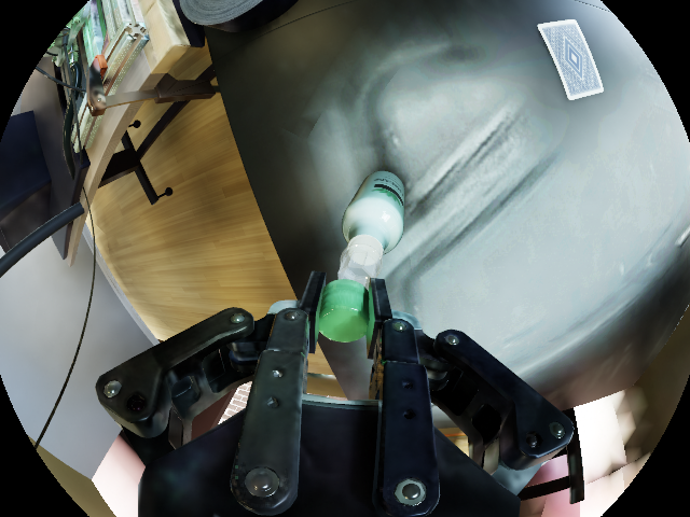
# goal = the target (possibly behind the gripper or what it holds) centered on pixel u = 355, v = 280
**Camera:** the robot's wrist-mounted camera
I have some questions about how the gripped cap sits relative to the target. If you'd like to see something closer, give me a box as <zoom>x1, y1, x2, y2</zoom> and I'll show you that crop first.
<zoom>290, 250, 400, 360</zoom>
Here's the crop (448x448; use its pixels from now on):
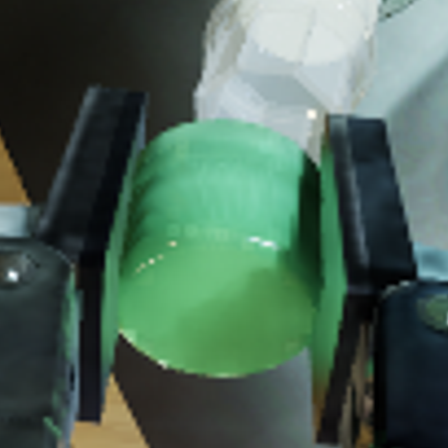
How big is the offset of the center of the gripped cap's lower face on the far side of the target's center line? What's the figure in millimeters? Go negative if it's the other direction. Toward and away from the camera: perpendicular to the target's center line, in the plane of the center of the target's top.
+3.3
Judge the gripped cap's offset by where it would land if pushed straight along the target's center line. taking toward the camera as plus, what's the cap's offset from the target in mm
-3.3 mm
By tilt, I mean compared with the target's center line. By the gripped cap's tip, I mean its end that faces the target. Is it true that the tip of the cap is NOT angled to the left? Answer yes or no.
no
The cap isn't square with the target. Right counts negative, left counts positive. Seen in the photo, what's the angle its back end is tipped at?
-11°
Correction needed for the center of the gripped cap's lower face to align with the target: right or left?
Right
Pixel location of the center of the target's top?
(267, 125)
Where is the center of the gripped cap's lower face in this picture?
(224, 196)
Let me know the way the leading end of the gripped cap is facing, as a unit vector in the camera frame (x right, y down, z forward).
[0.04, -0.55, 0.84]
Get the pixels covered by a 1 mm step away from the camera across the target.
5.9
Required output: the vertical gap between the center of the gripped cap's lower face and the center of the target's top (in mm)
11.9 mm
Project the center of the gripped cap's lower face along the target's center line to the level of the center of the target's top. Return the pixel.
(244, 137)
